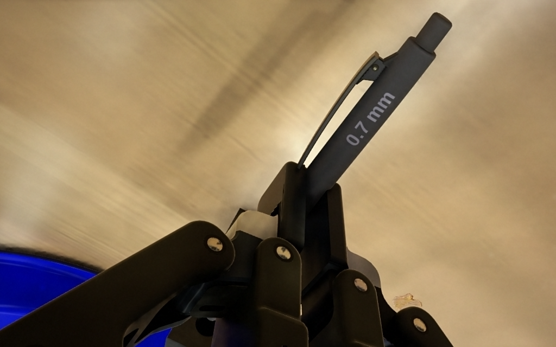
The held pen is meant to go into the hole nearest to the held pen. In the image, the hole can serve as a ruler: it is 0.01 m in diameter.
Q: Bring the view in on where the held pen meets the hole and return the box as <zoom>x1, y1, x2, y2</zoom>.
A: <zoom>150, 247, 250, 347</zoom>
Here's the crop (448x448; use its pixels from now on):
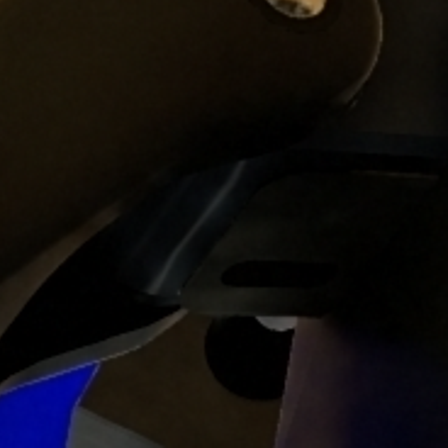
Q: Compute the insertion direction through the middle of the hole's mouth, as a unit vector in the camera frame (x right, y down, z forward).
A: [-0.22, 0.64, 0.73]
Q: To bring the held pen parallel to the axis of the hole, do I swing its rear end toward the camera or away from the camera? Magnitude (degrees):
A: 15 degrees toward
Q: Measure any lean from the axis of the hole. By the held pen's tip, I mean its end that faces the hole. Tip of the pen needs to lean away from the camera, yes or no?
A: Yes
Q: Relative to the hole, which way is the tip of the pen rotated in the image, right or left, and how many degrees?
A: Left, 15 degrees
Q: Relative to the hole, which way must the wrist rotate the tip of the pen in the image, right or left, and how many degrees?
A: Right, 15 degrees
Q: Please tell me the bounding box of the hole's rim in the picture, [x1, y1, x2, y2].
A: [204, 294, 317, 400]
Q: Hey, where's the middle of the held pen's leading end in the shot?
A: (272, 313)
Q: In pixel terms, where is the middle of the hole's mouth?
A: (261, 346)
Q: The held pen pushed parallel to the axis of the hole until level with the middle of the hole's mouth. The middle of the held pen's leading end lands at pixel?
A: (262, 347)
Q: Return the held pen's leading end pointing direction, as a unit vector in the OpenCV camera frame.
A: [-0.50, 0.71, 0.50]
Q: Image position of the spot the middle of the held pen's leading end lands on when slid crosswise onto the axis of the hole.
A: (271, 312)
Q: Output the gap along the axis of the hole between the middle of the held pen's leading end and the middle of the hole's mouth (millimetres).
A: 6.8
